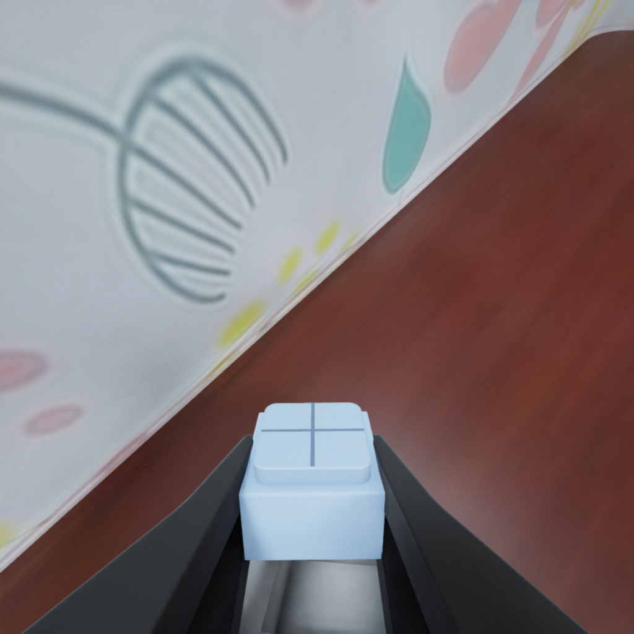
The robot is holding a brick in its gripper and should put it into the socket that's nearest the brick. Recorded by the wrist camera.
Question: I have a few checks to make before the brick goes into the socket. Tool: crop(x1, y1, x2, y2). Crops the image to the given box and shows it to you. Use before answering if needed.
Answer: crop(180, 344, 470, 634)
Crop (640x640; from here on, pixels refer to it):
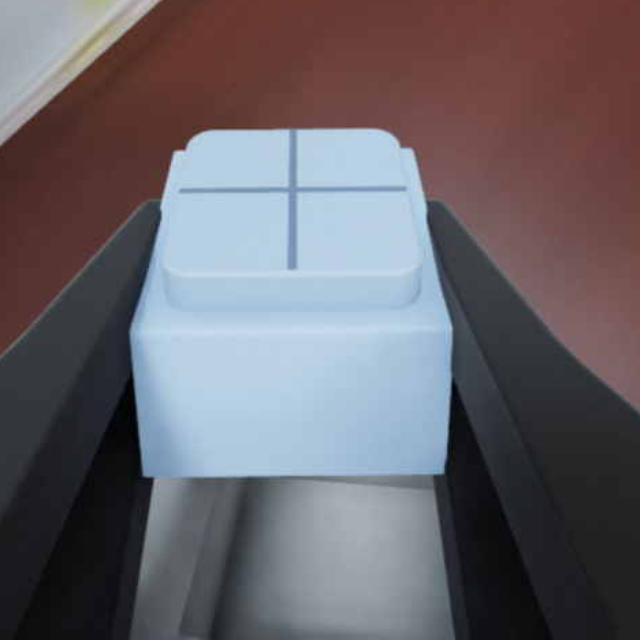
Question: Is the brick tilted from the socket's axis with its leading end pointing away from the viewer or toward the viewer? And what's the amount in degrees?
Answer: 0.9° away
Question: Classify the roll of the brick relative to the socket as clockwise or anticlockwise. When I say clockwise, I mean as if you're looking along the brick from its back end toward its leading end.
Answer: Anticlockwise
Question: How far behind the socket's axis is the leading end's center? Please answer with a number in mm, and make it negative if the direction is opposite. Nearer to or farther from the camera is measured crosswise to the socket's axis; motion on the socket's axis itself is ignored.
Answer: -2
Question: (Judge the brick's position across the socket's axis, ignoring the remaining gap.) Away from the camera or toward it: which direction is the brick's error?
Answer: Toward the camera.
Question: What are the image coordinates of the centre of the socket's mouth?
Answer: (327, 516)
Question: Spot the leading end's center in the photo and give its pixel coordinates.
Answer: (294, 356)
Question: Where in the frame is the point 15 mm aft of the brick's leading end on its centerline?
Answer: (293, 255)
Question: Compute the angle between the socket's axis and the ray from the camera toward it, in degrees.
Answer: 36.9
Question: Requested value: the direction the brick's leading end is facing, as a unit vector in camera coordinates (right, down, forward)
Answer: [0.01, 0.95, 0.32]
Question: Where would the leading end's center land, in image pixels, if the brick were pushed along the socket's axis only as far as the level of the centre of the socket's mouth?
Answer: (313, 531)
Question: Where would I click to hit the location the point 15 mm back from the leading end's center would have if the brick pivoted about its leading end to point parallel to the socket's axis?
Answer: (283, 254)
